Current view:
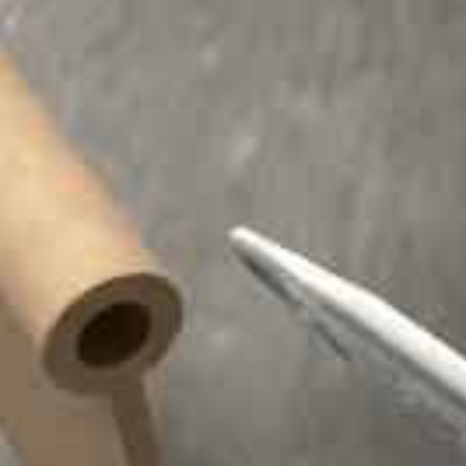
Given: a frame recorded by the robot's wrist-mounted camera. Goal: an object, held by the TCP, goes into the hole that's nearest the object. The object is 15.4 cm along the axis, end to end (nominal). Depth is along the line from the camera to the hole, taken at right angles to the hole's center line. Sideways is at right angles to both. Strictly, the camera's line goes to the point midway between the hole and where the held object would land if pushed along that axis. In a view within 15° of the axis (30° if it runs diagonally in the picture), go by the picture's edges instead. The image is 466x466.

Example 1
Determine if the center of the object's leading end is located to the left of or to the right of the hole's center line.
Right

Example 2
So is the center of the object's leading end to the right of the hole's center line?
Yes

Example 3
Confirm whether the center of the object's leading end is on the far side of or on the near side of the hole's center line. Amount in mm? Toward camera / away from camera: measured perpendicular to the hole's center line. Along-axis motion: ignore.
2.3 mm to the near side

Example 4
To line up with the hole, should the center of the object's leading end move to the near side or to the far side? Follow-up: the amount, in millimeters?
2.3 mm to the far side

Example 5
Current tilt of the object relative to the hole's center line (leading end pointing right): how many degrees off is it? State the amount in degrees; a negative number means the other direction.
-13

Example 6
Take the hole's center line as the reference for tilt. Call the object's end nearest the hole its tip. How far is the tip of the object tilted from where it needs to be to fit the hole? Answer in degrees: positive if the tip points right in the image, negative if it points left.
-13°
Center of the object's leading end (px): (236, 238)
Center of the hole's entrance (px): (114, 335)
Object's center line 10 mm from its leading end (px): (326, 303)
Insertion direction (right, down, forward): [-0.50, -0.55, 0.67]
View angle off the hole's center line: 49 degrees
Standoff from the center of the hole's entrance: 1.5 mm
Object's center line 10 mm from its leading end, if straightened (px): (300, 319)
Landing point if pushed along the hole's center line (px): (227, 227)
